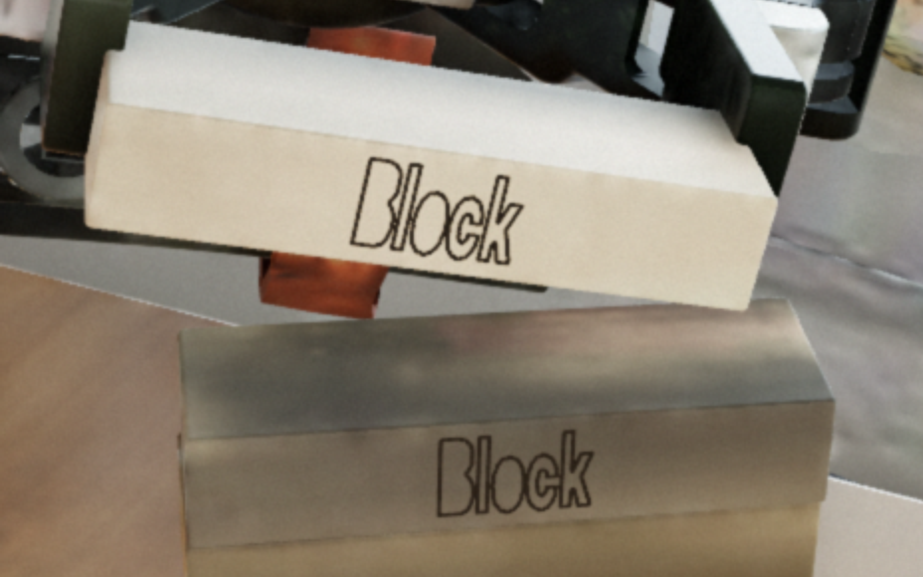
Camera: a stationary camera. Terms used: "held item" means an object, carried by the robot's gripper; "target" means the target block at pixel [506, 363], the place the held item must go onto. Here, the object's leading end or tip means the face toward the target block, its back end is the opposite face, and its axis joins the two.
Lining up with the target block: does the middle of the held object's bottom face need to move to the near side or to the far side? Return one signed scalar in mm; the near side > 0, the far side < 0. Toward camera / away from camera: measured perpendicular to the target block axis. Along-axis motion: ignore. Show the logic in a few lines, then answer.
Leading end at (417, 223), target block at (506, 363)
Gap along the axis ≈ 17.6 mm
Pushed straight on, it lands at (414, 354)
Its miss has a component of 7.5 px to the far side
Scale that way ≈ 4.51 px/mm
Offset = 7.5 / 4.51 = 1.7 mm
=> 1.7
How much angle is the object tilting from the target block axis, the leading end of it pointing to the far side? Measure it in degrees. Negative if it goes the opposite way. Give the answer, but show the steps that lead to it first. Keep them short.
If it were straight, the object would be seen about 61° from end-on
It's seen about 65° from end-on
Its back end leans 65 - 61 = 4° to the far side, so its leading end points to the near side
=> -4
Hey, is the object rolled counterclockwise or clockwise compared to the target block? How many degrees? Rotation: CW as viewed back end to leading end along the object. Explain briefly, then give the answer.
Across its leading end, its midline runs from (84, 178) to (724, 264)
Matched to the target block, that would run from (84, 179) to (723, 263)
So it's rolled about 0°
=> 0°
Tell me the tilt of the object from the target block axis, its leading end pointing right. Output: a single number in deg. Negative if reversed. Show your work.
Leading end at (417, 223)
10 mm back along its center line: (435, 145)
If it were straight, that would be at (418, 145)
The difference has a component of 16.7 px right
At about 8.91 px/mm, that's 16.7 / 8.91 = 1.9 mm
Its back end leans asin(1.9 / 10) = 11° that way, so its leading end points left
=> -11
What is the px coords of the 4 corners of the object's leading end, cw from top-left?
(84, 132), (702, 218), (747, 313), (84, 228)
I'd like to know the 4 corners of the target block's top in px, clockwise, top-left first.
(175, 325), (789, 293), (840, 401), (182, 443)
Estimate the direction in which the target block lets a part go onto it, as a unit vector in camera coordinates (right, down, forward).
[-0.08, 0.89, 0.45]
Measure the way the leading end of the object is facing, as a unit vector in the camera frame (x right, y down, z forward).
[-0.26, 0.89, 0.37]
